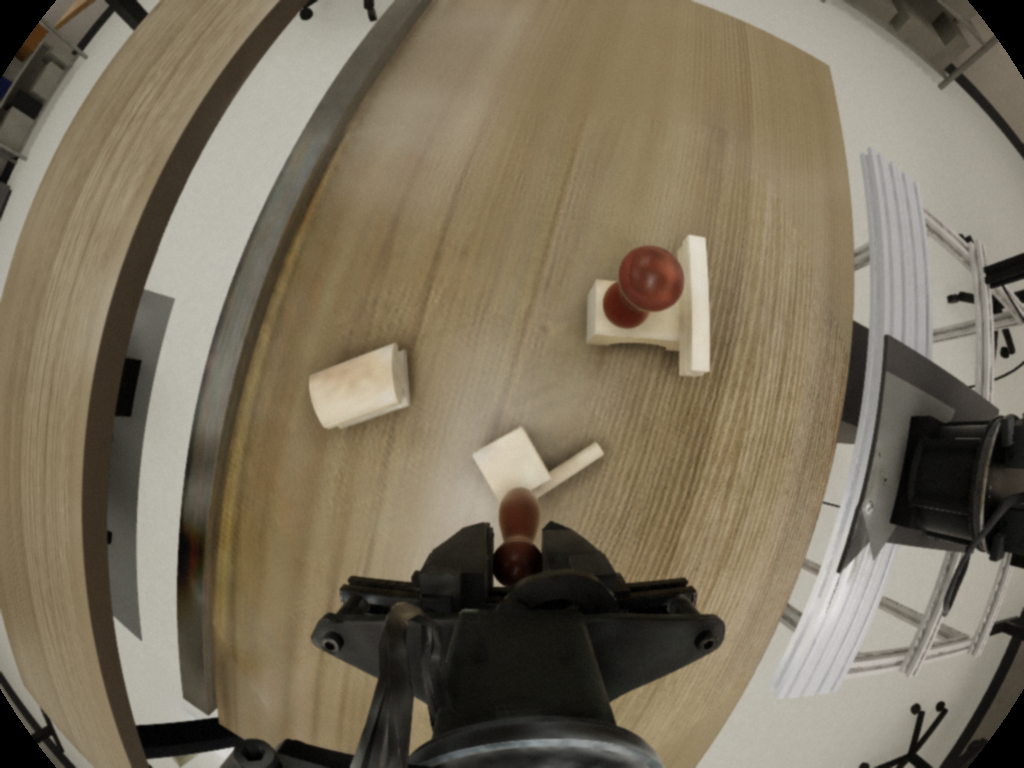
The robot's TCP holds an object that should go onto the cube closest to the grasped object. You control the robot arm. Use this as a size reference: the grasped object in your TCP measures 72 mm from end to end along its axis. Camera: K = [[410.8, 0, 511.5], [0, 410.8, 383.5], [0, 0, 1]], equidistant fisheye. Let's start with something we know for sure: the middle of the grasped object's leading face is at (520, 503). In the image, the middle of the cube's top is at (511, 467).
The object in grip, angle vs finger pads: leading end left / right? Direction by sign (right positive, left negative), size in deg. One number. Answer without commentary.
2
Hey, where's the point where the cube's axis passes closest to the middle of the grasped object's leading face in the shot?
(511, 468)
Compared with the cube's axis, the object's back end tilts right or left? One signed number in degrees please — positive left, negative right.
1
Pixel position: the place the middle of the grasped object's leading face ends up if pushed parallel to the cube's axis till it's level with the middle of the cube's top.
(520, 501)
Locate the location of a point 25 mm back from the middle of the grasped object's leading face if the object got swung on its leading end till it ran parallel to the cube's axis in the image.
(519, 515)
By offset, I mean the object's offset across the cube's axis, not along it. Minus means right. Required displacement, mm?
4.1 mm
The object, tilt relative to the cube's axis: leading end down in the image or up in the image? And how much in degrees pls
up, 8 degrees
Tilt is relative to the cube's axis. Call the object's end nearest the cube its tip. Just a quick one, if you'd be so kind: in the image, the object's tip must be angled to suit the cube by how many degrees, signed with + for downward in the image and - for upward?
+8°
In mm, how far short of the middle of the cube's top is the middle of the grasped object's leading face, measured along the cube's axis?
Unclear from nearly end-on: about 0 to 19 mm. A side view would settle it.
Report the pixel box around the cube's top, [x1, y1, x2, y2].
[471, 426, 552, 507]
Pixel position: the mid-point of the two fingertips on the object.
(517, 551)
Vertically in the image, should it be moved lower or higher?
Higher
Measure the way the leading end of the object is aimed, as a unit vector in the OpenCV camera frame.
[0.03, -0.06, 1.00]
